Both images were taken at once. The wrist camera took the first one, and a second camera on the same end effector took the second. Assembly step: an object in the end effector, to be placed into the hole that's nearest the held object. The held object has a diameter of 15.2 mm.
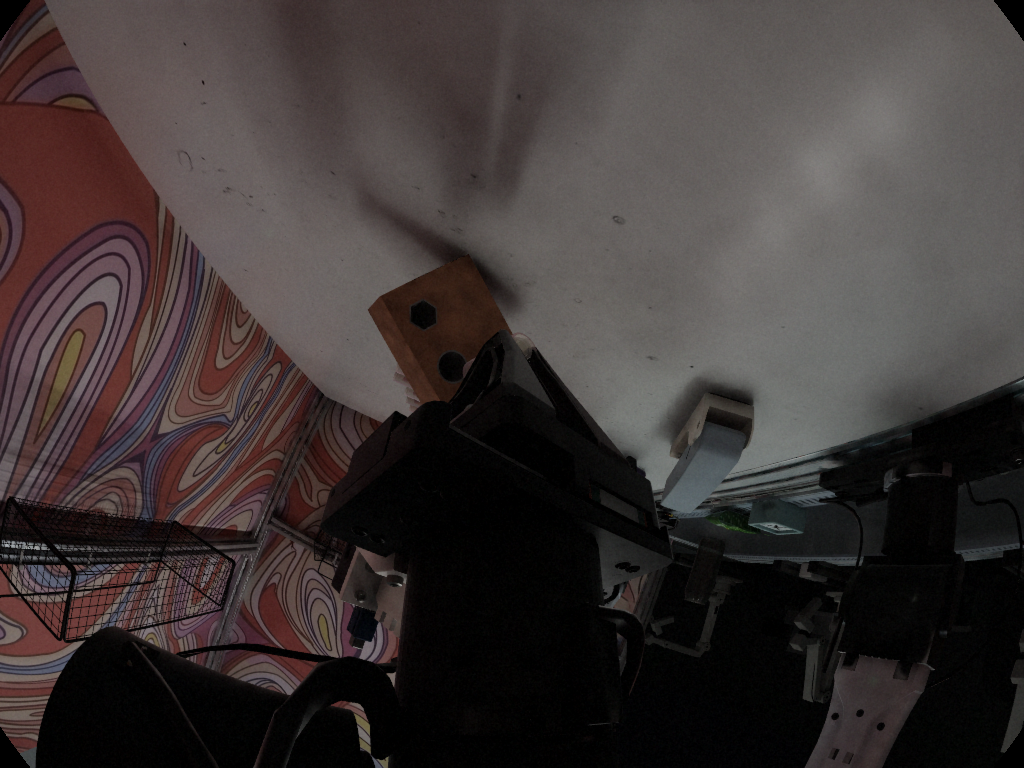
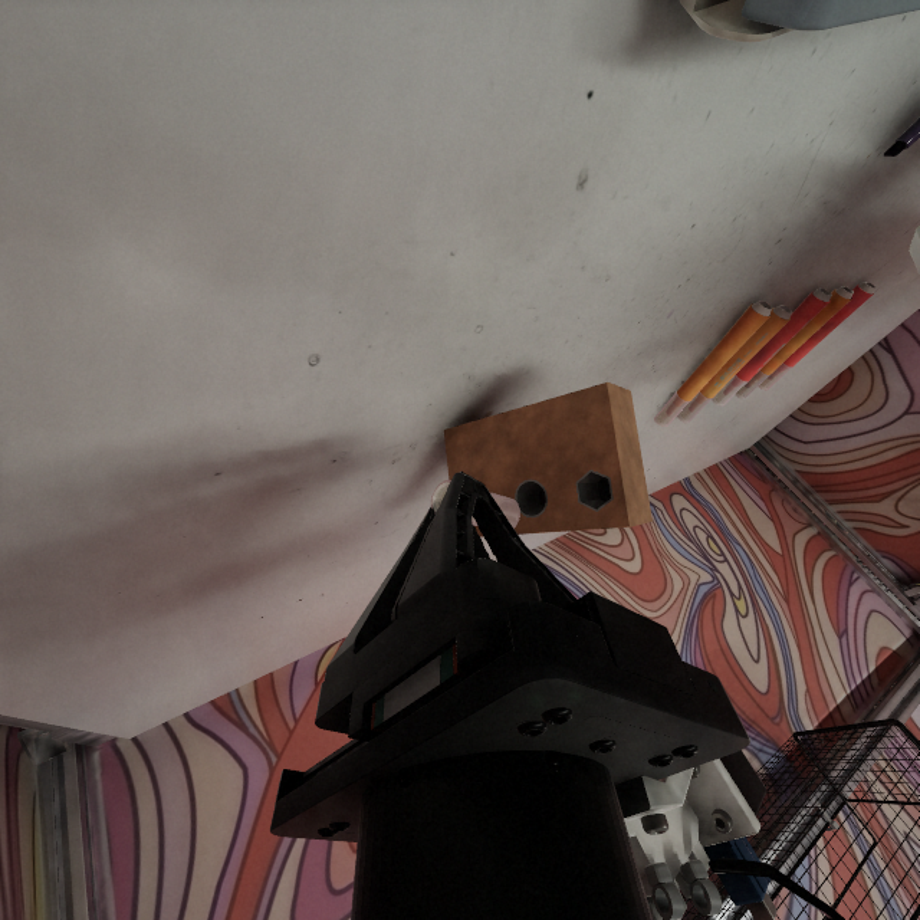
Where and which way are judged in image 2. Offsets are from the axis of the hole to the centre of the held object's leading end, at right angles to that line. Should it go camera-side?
No.
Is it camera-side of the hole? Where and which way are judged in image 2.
Yes.
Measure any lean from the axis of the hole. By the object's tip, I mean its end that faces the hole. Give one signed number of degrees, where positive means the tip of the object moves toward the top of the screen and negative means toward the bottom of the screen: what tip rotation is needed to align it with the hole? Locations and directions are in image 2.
15
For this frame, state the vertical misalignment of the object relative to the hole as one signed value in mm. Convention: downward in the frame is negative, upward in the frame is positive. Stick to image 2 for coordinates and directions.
-6.4 mm
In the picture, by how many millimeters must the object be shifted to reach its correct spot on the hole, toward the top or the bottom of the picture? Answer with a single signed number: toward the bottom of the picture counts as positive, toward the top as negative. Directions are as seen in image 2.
-6.4 mm
